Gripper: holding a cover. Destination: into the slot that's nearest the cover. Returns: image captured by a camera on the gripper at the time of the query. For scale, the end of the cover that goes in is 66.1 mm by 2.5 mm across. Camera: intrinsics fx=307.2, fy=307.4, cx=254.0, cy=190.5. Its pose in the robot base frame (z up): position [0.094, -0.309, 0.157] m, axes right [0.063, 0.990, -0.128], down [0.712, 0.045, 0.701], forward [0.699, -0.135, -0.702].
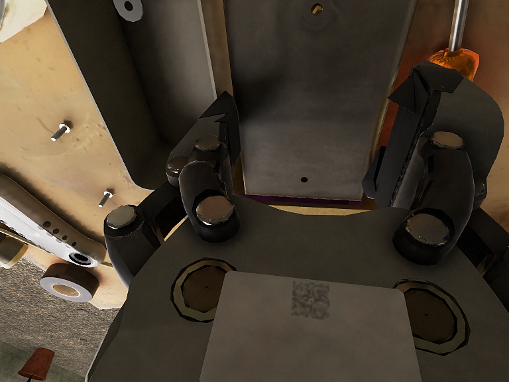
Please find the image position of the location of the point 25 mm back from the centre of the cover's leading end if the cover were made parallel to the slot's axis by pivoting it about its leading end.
(304, 163)

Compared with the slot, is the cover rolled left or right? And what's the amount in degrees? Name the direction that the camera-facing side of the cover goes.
0 degrees

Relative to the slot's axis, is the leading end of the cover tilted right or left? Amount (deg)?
1 degree left

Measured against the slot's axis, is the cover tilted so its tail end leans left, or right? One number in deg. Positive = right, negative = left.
1

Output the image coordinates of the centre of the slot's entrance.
(288, 199)

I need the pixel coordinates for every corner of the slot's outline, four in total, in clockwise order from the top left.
(231, 194), (348, 200), (349, 204), (230, 199)

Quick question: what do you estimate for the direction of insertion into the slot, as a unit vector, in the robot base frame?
[1.00, 0.00, 0.00]

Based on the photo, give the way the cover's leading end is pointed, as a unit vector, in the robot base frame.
[1.00, -0.01, -0.01]

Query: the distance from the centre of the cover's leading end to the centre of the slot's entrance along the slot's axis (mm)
1.1

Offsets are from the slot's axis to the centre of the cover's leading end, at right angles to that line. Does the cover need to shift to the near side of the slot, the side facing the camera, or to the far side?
near

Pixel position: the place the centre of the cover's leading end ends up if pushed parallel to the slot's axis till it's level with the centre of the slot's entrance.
(302, 198)

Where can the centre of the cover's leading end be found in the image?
(302, 197)

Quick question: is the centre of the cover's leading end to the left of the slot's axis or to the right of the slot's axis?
Right

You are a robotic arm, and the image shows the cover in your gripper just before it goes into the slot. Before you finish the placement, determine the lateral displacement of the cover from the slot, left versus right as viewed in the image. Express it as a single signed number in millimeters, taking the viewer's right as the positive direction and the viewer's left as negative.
+7.7 mm

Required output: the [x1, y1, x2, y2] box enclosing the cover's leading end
[245, 192, 361, 202]

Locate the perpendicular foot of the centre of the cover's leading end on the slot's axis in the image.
(288, 198)

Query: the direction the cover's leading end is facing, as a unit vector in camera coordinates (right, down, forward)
[0.05, 0.70, 0.71]

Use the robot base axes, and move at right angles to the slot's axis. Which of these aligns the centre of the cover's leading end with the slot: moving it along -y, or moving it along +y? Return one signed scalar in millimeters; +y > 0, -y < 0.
-7.7

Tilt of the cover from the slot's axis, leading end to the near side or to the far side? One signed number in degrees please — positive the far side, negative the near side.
1
